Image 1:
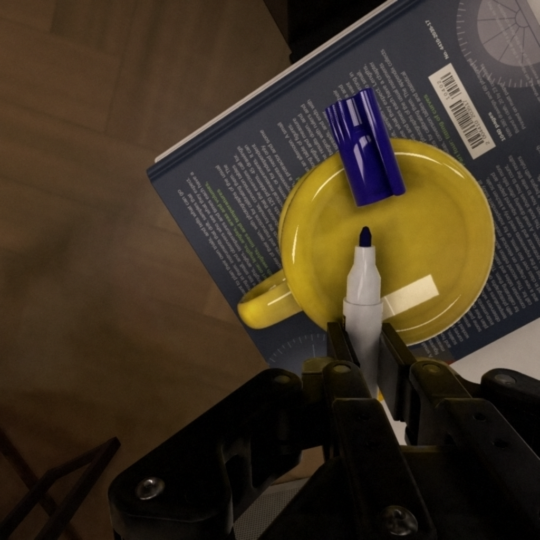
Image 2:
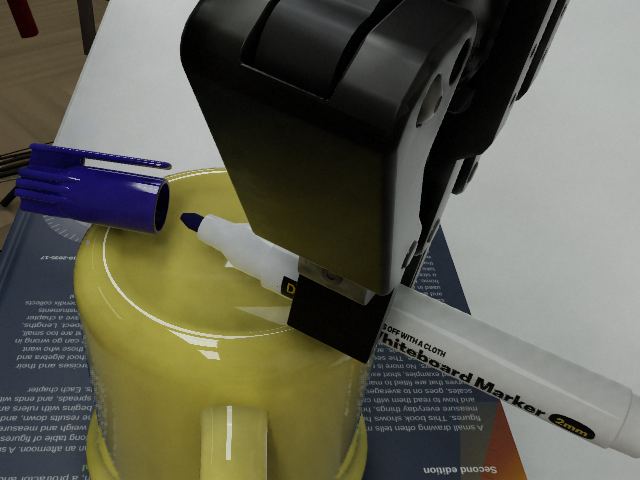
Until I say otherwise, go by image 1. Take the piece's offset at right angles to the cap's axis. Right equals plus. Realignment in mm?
6.6 mm
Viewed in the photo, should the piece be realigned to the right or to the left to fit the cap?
Right
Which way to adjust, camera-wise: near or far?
Far.
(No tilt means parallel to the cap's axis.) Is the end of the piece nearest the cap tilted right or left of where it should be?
right
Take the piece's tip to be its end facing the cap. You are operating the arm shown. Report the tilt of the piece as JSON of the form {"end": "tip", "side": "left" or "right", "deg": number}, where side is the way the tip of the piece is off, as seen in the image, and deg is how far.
{"end": "tip", "side": "right", "deg": 20}
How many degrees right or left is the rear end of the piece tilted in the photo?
20° left.
